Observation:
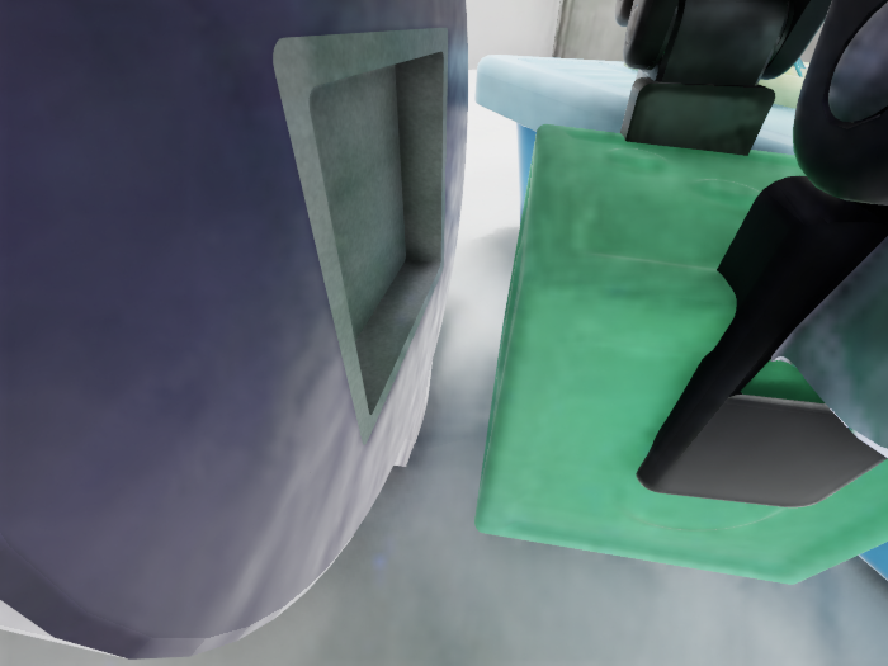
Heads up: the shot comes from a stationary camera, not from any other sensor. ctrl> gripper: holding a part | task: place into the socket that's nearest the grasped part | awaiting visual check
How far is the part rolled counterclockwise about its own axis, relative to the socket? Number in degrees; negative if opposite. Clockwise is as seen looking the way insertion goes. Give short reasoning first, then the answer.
Across its leading end, its midline runs from (490, 402) to (533, 164)
Matched to the socket, that would run from (490, 401) to (533, 164)
So it's rolled about 0°
Answer: 0
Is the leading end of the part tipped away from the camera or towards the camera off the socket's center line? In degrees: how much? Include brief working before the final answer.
If it were straight, the part would be seen about 90° from end-on
It's seen about 91° from end-on
Its tail end leans 91 - 90 = 1° away from the camera, so its leading end points towards the camera
Answer: 1° towards
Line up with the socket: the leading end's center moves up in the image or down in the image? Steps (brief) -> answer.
Leading end at (506, 313), socket at (409, 223)
Gap along the axis ≈ 22.9 mm
Pushed straight in, it lands at (385, 293)
Its miss has a component of 72.7 px down in the image
Scale that way ≈ 5.08 px/mm
Offset = 72.7 / 5.08 = 14.3 mm
Answer: Up
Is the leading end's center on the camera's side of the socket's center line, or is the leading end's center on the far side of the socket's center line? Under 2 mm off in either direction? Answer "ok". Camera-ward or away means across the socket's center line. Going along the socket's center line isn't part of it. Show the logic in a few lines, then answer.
Leading end at (506, 313), socket at (409, 223)
Gap along the axis ≈ 22.9 mm
Pushed straight in, it lands at (385, 293)
Its miss has a component of 13.9 px towards the camera
Scale that way ≈ 1.62 px/mm
Offset = 13.9 / 1.62 = 8.6 mm
Answer: Camera's side
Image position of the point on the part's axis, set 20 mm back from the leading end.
(615, 331)
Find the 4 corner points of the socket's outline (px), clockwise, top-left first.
(305, 88), (443, 50), (440, 264), (370, 418)
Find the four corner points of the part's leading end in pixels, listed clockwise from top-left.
(537, 121), (522, 273), (471, 533), (502, 324)
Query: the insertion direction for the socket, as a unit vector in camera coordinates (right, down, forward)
[-0.99, -0.16, 0.06]
